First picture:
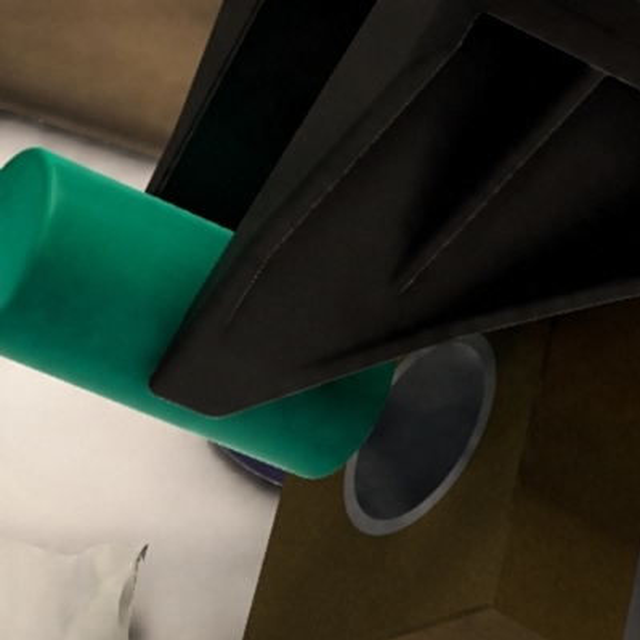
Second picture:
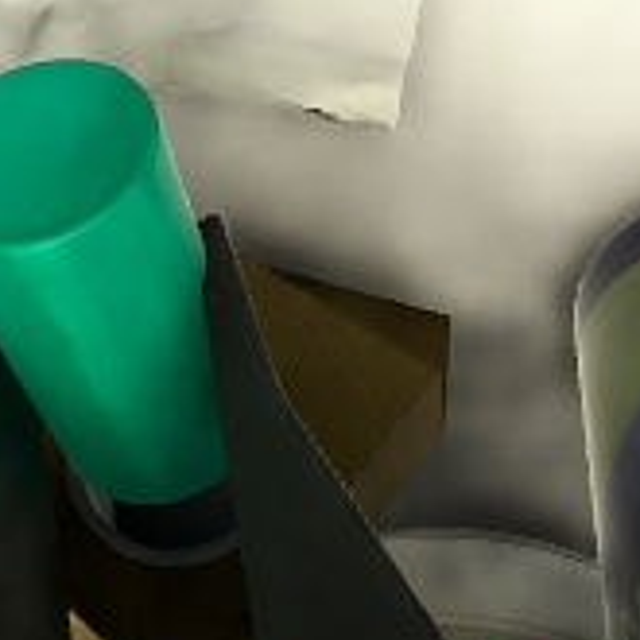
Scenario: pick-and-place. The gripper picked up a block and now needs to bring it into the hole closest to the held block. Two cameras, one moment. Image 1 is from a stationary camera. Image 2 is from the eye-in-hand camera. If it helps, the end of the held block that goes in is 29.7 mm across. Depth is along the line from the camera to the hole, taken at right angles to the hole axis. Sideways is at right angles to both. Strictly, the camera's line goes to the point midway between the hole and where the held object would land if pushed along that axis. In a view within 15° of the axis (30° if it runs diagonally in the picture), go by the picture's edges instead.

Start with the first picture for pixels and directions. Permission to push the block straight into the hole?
No. Swing the block's tail end 7.1 deg toward the top of the picture, pivoting on its leading end. Then guide it straight in.
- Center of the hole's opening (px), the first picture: (418, 430)
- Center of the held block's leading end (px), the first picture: (344, 388)
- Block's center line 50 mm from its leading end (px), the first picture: (57, 267)
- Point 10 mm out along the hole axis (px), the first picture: (369, 401)
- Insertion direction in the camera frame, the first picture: [0.73, 0.43, 0.52]
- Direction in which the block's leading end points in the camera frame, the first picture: [0.79, 0.32, 0.52]
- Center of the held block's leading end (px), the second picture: (157, 415)
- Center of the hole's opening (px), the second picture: (174, 454)
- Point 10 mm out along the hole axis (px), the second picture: (161, 430)
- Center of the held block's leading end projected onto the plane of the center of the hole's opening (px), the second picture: (176, 452)
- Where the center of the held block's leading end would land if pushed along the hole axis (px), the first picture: (416, 431)
